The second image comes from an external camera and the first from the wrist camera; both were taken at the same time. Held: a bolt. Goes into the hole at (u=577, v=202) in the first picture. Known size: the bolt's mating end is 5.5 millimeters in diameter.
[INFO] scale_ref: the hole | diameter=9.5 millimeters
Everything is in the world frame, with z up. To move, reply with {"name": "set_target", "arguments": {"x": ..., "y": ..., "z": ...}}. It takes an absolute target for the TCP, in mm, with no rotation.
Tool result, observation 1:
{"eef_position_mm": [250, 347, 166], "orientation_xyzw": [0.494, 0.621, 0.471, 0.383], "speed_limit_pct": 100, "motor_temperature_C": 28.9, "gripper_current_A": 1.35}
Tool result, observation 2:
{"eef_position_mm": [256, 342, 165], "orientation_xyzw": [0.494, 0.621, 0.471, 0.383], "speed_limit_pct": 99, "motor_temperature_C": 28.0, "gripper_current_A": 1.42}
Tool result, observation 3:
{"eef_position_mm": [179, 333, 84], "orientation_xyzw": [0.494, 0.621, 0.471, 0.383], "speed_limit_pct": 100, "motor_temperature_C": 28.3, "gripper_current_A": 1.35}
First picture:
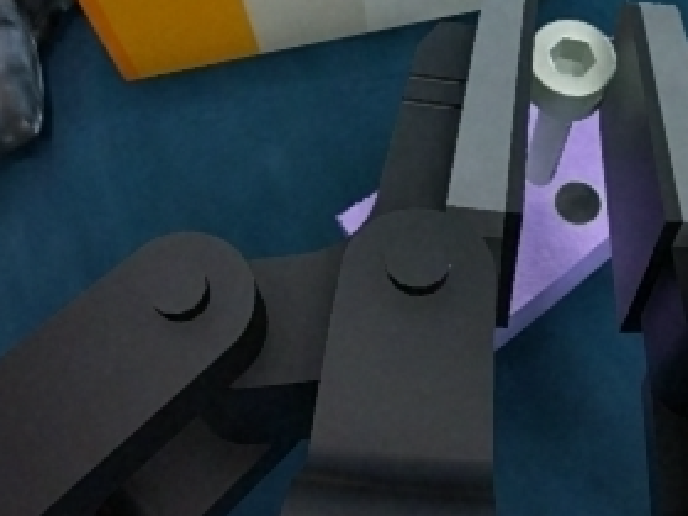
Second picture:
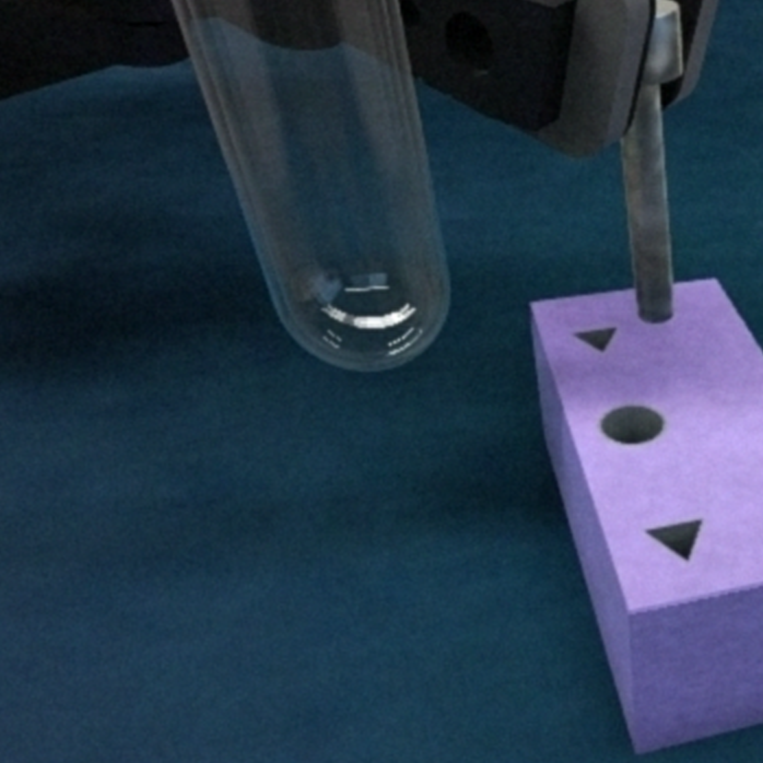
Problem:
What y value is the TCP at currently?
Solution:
333 mm
